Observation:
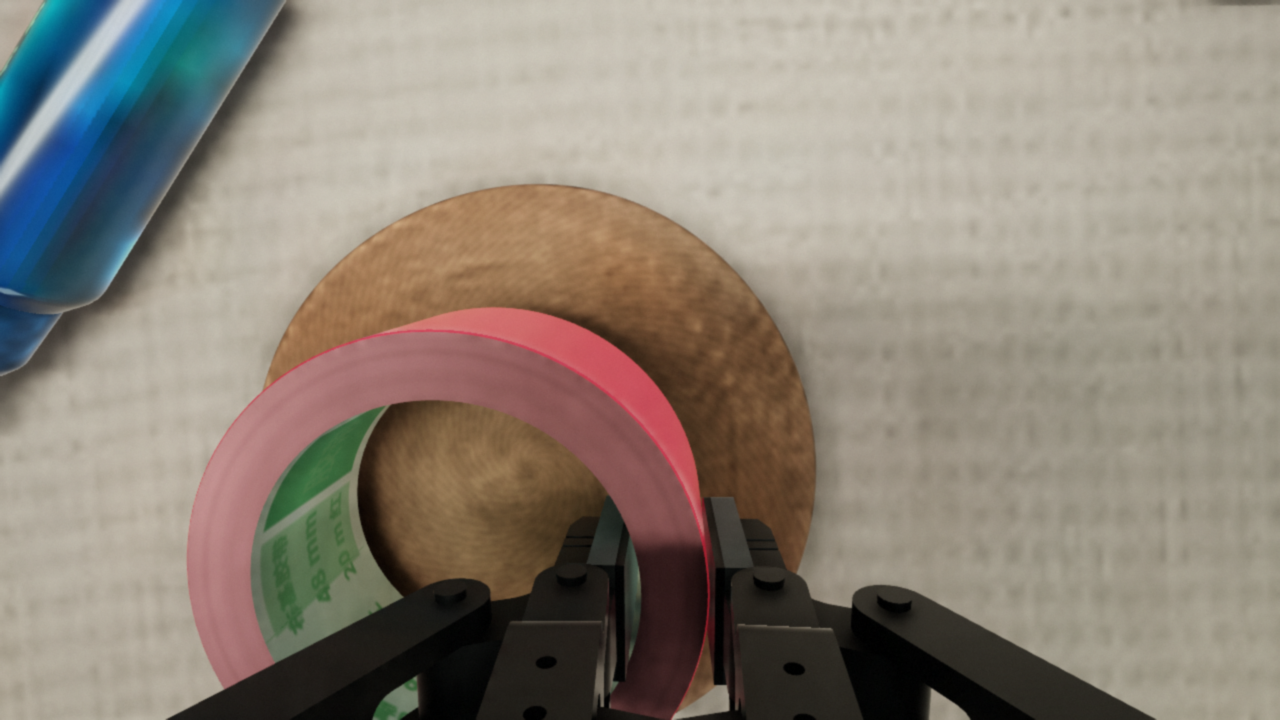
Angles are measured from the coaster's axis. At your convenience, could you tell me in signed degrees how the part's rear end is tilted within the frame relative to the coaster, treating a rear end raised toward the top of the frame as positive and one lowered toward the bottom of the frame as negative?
-7°
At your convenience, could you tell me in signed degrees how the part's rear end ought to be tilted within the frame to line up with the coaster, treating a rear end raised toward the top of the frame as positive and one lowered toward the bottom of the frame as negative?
+7°
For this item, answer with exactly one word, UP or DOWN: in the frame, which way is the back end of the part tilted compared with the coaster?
DOWN
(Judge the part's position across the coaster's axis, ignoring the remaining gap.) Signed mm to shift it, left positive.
-4.7 mm
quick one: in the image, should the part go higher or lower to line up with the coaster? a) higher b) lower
a
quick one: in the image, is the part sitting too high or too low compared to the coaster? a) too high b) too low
b
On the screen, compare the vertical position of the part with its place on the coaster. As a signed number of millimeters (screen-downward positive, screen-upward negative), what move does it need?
-5.7 mm
